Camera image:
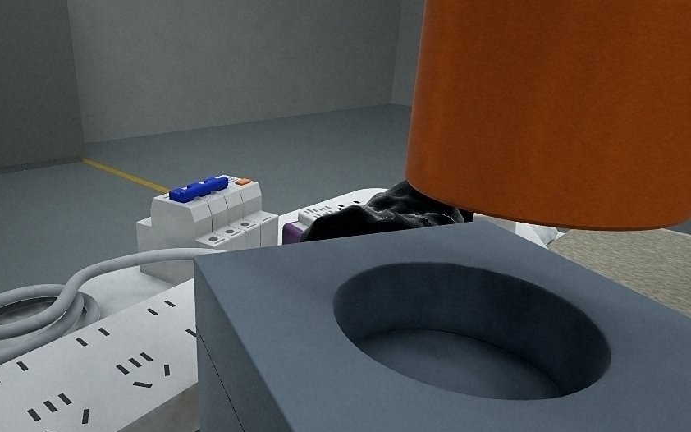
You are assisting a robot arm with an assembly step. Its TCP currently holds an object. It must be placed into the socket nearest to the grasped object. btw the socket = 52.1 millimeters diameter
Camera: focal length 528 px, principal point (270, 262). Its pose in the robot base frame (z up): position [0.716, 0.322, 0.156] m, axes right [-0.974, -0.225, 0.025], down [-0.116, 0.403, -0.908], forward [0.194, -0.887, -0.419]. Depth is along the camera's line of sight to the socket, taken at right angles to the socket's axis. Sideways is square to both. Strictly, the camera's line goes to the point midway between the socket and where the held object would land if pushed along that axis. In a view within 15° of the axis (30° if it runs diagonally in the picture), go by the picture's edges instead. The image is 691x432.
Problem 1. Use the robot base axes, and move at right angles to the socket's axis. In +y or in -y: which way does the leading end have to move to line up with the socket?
+y
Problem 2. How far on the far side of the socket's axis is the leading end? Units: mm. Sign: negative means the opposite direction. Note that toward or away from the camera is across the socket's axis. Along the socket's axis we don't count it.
6
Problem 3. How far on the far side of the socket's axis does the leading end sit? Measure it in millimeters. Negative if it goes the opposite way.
6
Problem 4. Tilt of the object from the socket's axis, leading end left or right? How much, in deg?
Right, 1 deg
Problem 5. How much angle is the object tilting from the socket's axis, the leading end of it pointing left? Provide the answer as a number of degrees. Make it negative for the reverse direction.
-1
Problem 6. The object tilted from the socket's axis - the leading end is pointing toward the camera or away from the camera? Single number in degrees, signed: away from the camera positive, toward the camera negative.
-1
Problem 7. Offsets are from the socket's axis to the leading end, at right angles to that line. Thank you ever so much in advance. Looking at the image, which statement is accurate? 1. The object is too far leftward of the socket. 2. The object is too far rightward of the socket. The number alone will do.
2
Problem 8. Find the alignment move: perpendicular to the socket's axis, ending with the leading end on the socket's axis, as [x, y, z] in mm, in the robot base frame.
[9.1, 4.0, 0.0]
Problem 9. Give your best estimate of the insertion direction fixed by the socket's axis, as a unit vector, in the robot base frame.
[0.00, 0.00, -1.00]
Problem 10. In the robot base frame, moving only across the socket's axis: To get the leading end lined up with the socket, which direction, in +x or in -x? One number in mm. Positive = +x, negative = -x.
9
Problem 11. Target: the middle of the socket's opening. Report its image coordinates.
(462, 315)
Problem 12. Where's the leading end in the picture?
(536, 187)
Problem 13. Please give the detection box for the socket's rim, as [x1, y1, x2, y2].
[333, 262, 609, 399]
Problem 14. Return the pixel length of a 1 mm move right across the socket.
5.2
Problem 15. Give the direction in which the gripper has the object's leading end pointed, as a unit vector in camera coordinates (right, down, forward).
[-0.02, 0.92, 0.40]
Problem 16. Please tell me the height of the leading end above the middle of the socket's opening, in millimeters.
27 mm
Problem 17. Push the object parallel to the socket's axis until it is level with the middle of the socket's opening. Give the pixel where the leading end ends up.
(506, 311)
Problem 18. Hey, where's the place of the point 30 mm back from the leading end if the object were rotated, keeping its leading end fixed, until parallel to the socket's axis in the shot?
(579, 8)
